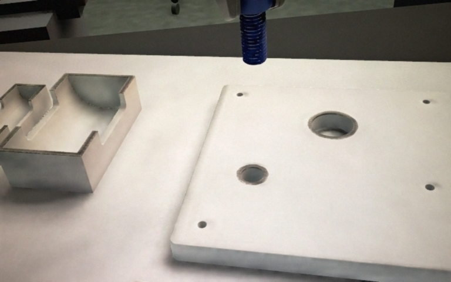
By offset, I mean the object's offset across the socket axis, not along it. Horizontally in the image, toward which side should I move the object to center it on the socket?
The left.

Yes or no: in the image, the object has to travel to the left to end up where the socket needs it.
Yes

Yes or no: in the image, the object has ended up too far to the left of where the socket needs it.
No

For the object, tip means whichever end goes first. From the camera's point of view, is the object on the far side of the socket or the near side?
The near side

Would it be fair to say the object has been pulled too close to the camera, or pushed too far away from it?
pulled

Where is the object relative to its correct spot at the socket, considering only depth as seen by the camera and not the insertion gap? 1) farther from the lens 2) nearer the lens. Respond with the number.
2

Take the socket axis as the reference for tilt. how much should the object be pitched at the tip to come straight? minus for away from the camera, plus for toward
+9°
